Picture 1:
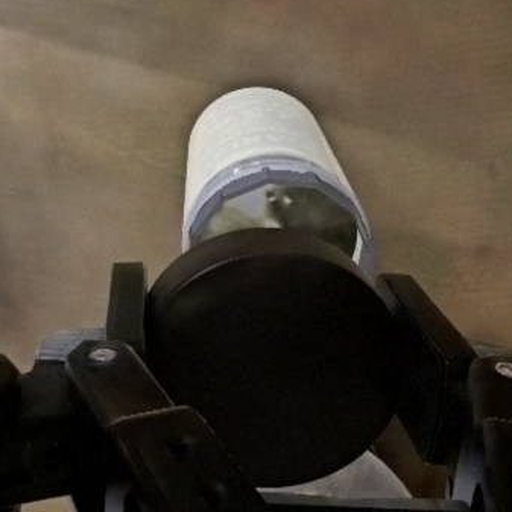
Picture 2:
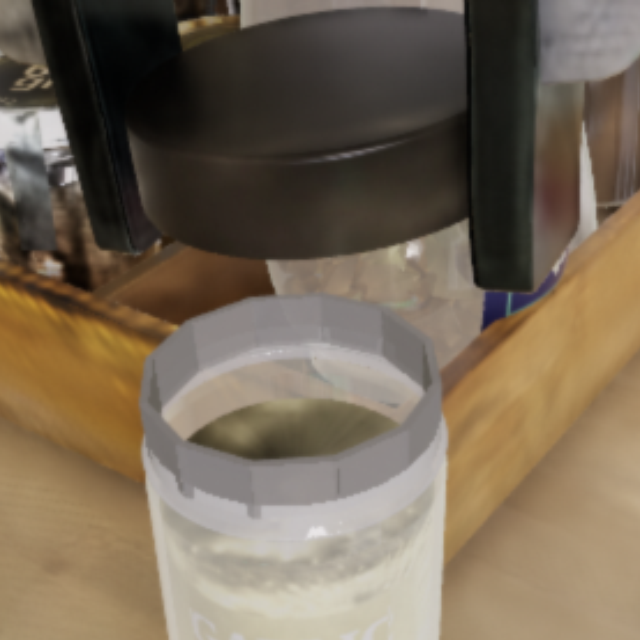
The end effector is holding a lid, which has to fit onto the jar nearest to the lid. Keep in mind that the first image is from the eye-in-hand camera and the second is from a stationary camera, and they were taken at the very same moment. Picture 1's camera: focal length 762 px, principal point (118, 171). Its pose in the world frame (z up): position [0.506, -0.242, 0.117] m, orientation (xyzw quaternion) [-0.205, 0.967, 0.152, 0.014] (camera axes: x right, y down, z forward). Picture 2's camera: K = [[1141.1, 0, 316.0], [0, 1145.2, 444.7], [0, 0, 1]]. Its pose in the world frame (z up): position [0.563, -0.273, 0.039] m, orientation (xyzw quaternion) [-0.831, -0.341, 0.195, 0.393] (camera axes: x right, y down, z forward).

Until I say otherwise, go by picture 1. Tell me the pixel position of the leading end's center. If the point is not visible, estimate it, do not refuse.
(260, 342)
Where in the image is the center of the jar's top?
(280, 267)
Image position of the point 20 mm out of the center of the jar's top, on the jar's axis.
(290, 304)
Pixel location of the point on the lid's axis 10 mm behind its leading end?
(269, 367)
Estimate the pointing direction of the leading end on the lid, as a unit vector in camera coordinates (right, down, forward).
[0.02, -0.28, 0.96]
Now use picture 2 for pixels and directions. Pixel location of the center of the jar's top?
(288, 370)
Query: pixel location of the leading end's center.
(331, 168)
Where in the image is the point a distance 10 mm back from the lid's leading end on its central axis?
(321, 95)
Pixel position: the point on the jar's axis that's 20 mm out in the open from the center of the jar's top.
(278, 252)
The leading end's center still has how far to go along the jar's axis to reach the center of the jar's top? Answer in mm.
32.2 mm
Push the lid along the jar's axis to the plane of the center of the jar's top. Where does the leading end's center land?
(341, 368)
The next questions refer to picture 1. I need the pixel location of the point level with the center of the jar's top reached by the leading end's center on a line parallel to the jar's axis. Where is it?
(249, 277)
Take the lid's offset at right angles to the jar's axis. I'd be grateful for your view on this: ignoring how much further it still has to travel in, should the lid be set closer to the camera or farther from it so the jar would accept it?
closer
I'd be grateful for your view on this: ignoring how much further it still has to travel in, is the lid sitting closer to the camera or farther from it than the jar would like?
farther
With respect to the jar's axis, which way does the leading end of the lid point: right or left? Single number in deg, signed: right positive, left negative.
-4.4
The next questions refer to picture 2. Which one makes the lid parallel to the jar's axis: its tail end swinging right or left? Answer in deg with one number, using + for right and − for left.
4.2
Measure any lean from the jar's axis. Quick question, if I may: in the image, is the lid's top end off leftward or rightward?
It is off 4.2° leftward.
